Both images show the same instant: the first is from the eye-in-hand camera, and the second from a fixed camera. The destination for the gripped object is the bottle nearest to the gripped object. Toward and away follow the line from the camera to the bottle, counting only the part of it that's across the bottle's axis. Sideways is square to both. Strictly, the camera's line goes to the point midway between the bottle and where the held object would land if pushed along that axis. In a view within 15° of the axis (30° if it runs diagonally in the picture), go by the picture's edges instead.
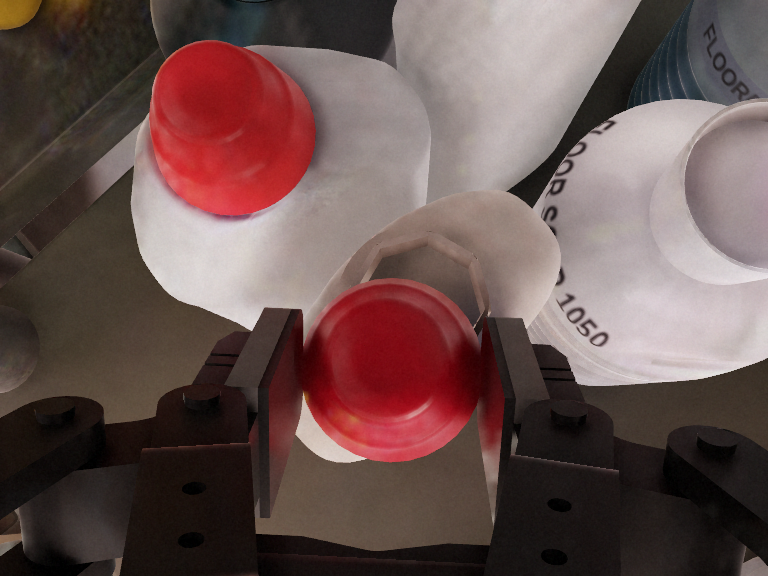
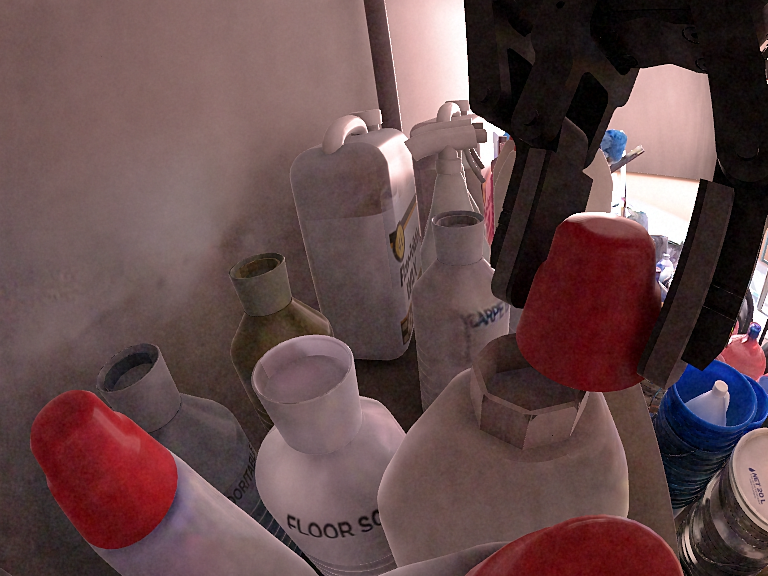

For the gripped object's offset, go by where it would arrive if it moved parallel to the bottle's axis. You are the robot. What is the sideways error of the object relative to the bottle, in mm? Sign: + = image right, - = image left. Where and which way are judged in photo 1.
-5.4 mm
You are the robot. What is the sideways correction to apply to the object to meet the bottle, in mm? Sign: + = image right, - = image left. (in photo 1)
+5.4 mm
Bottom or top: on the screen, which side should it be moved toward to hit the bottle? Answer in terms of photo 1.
top
